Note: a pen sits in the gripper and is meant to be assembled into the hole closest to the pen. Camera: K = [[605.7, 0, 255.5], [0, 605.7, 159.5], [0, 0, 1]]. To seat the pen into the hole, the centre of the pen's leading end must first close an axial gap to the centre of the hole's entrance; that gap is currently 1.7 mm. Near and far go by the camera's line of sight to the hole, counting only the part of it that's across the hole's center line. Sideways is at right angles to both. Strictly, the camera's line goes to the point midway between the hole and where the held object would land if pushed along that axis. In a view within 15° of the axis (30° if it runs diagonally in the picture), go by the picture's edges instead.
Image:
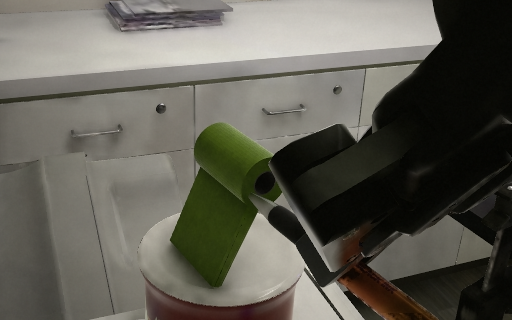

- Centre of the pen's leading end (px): [251, 195]
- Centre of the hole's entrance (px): [265, 183]
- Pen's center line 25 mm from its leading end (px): [284, 220]
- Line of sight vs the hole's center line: 45°
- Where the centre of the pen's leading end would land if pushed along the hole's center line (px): [249, 193]
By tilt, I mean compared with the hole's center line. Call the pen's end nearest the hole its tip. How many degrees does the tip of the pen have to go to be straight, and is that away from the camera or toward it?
4°, away from the camera
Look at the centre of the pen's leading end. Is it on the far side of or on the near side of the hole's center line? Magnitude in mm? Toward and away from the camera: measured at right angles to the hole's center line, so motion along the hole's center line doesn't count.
Near side, 4 mm
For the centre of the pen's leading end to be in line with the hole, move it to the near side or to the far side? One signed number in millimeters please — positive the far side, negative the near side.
+4
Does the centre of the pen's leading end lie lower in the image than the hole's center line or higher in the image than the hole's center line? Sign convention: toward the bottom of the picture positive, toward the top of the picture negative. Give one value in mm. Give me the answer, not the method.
+9
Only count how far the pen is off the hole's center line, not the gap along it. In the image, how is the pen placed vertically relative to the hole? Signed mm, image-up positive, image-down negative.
-9 mm
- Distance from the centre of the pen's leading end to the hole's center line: 10 mm
